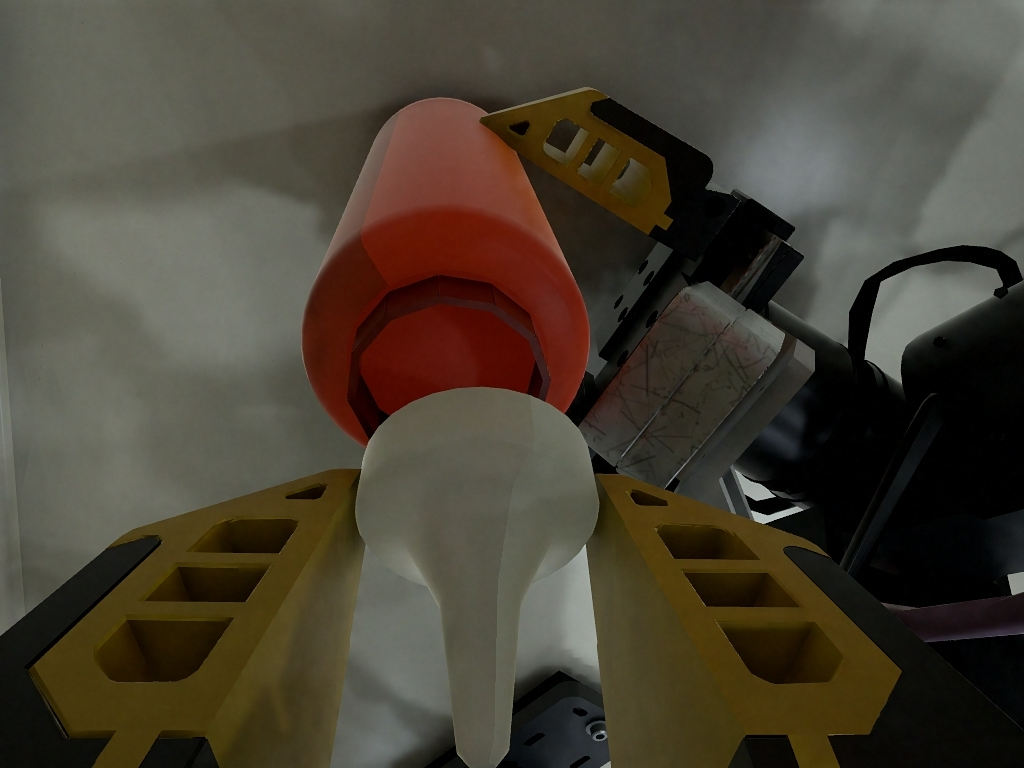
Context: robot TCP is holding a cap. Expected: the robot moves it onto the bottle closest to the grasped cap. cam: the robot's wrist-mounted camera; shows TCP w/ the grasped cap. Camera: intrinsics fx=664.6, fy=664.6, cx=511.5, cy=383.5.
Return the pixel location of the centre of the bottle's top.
x=449, y=390

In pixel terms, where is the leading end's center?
x=477, y=470

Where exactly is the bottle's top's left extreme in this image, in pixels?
x=346, y=395

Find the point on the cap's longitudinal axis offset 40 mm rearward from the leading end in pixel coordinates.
x=481, y=691

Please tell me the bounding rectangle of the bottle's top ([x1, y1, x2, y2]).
[347, 297, 549, 469]

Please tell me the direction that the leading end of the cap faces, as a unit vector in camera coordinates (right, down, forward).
[-0.05, -0.63, 0.77]

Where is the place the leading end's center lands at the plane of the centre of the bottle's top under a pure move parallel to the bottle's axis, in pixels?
x=477, y=460

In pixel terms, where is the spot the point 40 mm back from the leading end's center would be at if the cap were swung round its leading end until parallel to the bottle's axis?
x=491, y=664

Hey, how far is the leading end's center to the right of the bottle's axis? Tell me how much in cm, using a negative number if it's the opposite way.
0.4

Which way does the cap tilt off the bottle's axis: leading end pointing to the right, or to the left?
Right

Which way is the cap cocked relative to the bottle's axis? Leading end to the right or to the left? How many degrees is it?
Right, 1.9 deg

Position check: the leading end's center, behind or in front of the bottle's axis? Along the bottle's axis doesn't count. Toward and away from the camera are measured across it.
Behind

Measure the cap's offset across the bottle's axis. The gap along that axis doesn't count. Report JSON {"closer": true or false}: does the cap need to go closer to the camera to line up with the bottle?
{"closer": true}

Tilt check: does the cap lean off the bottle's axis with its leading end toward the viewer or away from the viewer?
Toward

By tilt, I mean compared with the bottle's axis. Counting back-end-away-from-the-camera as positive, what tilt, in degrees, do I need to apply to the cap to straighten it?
-8.8 degrees
